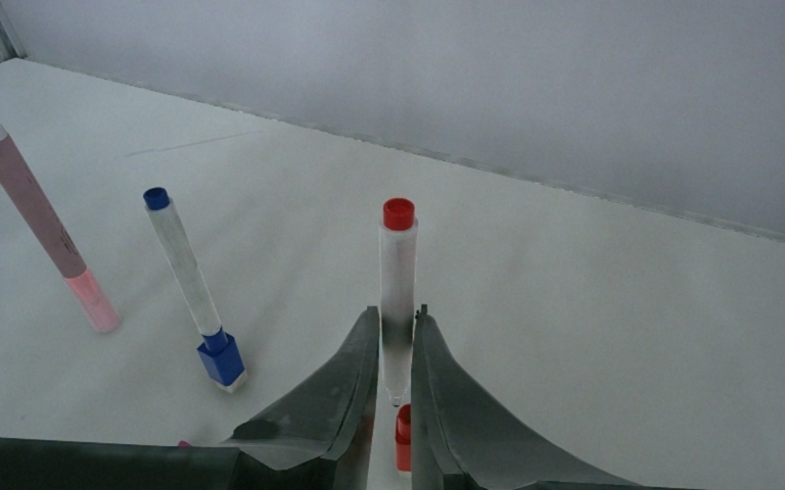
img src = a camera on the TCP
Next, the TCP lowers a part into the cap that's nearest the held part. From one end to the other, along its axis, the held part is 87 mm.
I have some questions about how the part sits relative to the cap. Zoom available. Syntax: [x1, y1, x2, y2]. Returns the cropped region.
[340, 350, 450, 460]
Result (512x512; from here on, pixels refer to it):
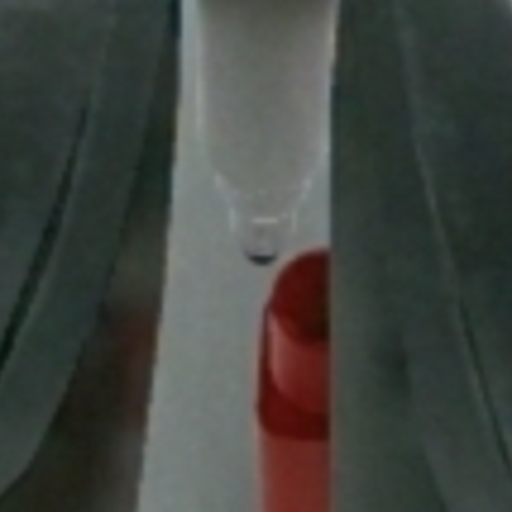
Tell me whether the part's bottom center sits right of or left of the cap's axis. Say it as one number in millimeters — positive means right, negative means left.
-5
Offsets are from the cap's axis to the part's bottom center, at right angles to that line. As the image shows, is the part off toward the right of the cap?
No
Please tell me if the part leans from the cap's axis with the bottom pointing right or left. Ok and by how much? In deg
left, 1 degree
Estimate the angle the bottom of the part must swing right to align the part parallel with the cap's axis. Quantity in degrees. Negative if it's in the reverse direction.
1
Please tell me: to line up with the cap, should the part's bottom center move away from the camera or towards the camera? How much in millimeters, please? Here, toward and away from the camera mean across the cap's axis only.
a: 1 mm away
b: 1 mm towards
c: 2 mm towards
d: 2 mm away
d
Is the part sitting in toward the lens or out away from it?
in
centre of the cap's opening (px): [327, 297]
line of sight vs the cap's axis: 29 degrees
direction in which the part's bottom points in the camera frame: [0.00, 0.75, 0.66]
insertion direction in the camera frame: [0.02, 0.75, 0.66]
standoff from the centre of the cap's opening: 10 mm
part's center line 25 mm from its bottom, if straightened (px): [259, 59]
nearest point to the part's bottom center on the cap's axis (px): [328, 229]
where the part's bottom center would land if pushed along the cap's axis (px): [264, 321]
